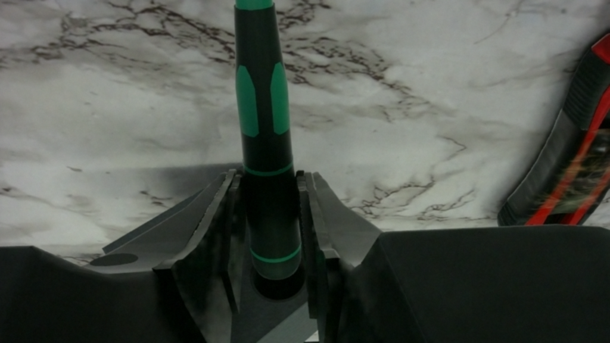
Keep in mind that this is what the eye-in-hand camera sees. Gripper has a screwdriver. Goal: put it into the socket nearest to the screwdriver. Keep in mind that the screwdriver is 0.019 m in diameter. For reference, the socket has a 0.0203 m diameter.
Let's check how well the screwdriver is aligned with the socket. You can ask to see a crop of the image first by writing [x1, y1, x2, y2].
[160, 113, 390, 343]
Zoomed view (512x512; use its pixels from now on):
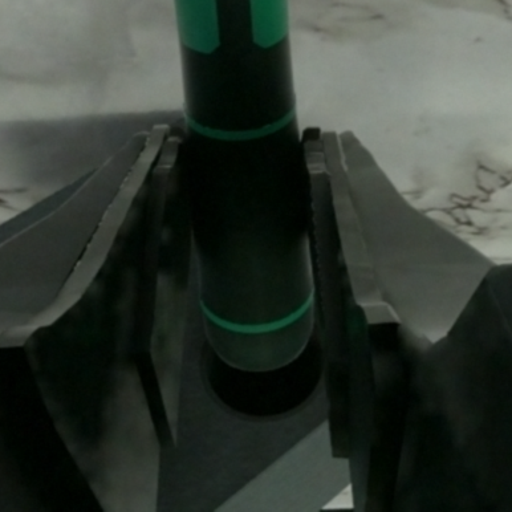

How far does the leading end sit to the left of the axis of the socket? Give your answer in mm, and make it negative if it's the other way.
+0.3
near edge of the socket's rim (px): (269,415)
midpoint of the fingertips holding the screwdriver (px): (242,131)
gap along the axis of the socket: 2.2 mm
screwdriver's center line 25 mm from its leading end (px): (251,228)
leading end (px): (260,338)

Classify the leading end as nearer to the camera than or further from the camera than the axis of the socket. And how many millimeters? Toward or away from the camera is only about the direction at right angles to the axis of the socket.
3.1 mm further

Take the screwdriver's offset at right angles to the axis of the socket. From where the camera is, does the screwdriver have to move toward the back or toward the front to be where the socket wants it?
front
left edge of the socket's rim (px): (205,366)
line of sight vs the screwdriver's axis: 43°

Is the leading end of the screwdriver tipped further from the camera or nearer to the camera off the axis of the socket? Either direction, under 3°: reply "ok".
nearer

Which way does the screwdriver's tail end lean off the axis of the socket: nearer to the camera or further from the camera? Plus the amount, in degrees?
14° further
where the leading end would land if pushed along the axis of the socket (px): (261,344)
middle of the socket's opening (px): (264,360)

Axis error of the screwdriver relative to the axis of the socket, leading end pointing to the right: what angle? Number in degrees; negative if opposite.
0
